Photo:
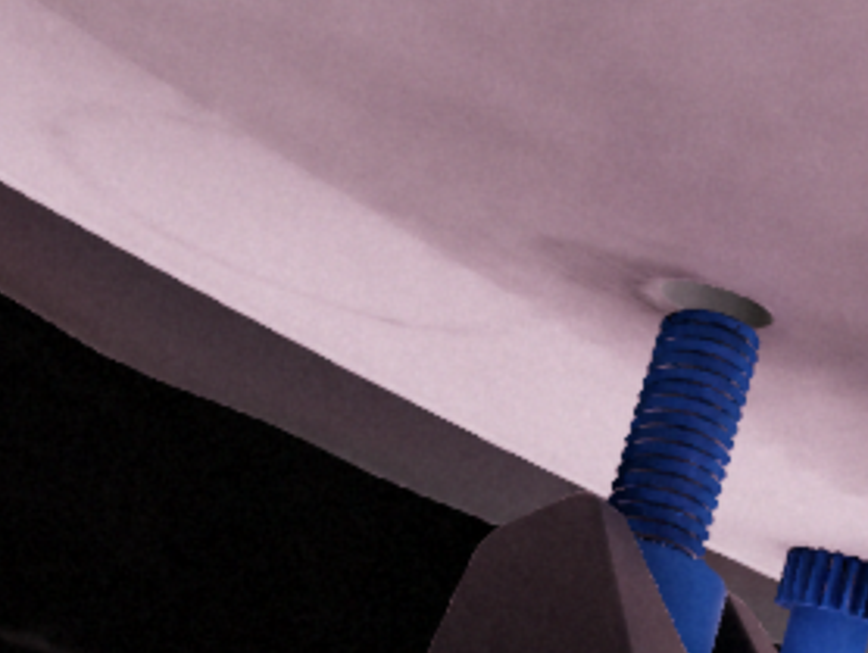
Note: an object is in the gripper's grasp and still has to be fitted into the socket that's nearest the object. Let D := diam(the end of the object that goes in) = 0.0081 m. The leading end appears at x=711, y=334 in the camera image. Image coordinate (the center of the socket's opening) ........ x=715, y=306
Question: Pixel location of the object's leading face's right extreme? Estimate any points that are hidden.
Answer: x=761, y=348
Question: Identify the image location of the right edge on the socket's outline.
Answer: x=771, y=322
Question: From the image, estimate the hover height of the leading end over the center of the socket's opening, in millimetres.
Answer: 1.5 mm
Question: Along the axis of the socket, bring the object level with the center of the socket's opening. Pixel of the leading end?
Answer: x=716, y=316
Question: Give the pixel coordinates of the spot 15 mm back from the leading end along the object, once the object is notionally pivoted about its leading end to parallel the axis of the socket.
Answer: x=658, y=514
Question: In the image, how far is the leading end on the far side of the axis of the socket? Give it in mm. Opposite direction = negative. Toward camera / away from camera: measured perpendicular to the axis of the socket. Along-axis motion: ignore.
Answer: 2.6
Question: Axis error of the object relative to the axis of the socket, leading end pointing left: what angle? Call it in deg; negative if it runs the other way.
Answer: 0
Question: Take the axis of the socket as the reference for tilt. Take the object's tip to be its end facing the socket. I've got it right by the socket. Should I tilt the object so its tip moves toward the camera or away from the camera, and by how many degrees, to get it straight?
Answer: Tip toward the camera, 11°
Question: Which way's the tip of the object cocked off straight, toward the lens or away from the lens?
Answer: Away
